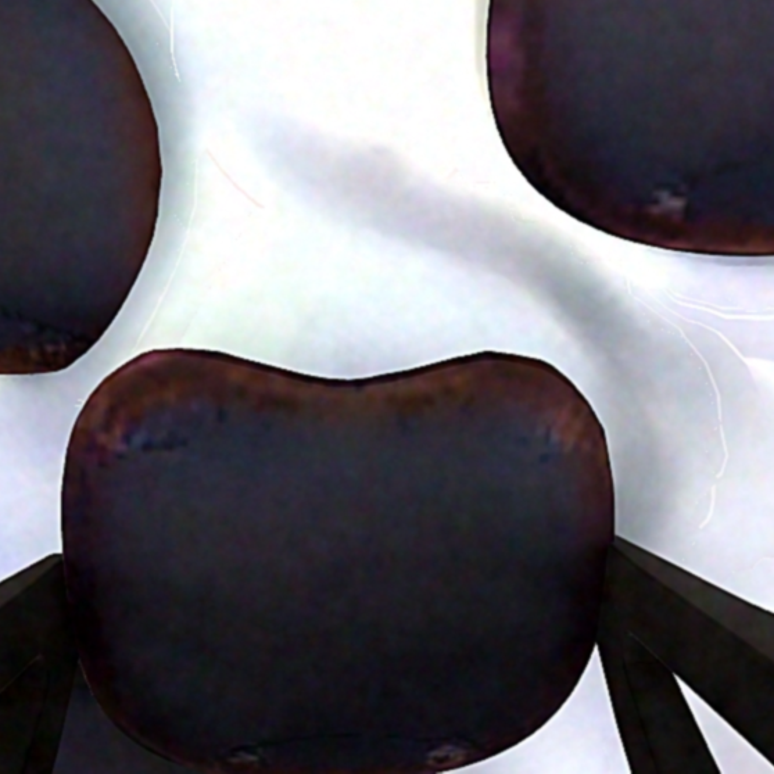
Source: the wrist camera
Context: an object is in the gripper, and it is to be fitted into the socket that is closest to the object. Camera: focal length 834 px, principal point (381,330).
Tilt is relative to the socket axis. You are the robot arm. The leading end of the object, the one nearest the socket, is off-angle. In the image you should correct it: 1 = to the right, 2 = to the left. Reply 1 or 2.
1

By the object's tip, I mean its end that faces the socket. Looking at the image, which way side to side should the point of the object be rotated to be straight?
Right

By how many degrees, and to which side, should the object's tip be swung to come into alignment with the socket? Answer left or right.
11 degrees, right

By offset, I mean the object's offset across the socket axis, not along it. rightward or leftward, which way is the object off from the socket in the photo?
leftward

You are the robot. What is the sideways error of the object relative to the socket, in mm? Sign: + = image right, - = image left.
-12.4 mm

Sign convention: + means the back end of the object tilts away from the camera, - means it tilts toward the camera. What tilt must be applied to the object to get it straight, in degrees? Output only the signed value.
-3

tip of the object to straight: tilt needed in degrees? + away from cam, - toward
+3°

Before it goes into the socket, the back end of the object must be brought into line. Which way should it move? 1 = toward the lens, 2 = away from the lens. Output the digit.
1
